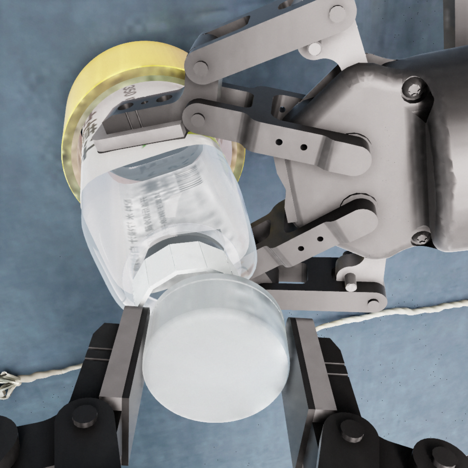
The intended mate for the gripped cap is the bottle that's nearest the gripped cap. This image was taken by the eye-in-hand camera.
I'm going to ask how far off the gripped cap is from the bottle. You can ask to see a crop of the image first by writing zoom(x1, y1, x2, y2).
zoom(90, 178, 380, 468)
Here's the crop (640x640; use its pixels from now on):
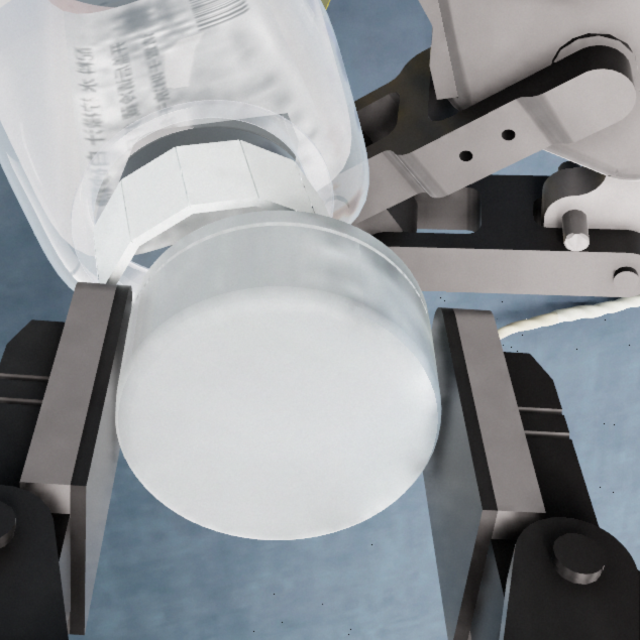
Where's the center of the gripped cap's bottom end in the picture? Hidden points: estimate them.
(279, 335)
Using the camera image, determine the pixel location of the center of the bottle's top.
(227, 302)
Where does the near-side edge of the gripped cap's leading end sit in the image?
(249, 211)
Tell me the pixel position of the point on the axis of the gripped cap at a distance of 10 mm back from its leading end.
(279, 385)
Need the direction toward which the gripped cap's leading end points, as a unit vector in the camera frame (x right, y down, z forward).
[-0.03, -0.48, 0.88]
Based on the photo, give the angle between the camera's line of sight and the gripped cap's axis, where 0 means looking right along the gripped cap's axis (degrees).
39
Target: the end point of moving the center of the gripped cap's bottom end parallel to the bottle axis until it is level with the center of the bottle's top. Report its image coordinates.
(270, 307)
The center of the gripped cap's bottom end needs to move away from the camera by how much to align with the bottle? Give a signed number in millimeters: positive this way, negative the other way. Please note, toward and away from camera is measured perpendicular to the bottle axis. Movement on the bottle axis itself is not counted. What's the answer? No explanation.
-3
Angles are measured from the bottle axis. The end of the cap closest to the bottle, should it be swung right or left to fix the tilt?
It should be swung left.
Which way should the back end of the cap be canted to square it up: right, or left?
It should be canted right.
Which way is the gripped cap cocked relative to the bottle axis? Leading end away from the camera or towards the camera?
Away
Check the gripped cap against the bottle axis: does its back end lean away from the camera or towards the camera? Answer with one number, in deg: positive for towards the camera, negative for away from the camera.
5
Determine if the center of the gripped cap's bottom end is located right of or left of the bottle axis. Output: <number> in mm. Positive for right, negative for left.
6
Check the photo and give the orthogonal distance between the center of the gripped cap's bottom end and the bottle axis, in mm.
6
